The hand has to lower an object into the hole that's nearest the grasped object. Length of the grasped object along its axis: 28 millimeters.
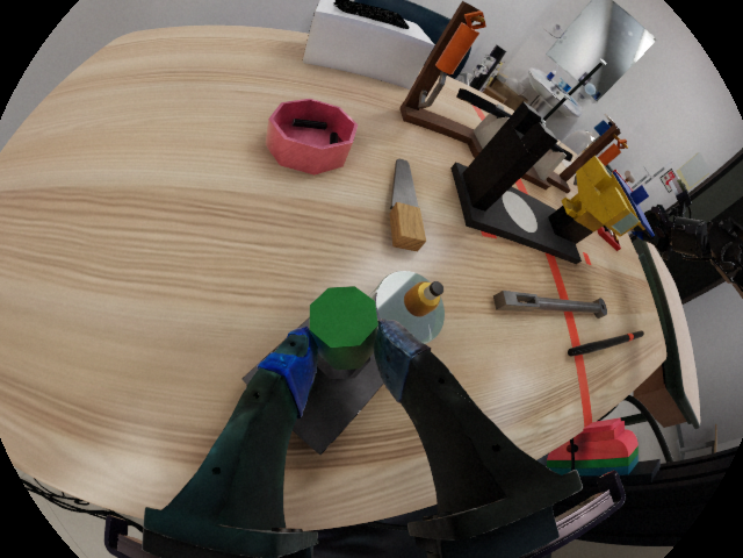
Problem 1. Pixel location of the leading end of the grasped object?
(346, 343)
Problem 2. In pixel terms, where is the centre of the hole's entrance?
(341, 348)
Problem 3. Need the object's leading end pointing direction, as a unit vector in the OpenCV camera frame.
[-0.04, 0.57, 0.82]
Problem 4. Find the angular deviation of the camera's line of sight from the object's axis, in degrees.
21.3°
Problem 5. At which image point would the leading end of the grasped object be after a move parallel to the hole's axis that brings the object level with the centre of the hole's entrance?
(341, 347)
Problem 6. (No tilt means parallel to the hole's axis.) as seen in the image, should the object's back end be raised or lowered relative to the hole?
it should be lowered.
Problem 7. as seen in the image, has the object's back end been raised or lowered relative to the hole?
it's been raised.
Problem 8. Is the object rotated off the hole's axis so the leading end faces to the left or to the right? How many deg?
Right, 17.8°
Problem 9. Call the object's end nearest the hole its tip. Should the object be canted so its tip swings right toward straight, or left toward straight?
Left
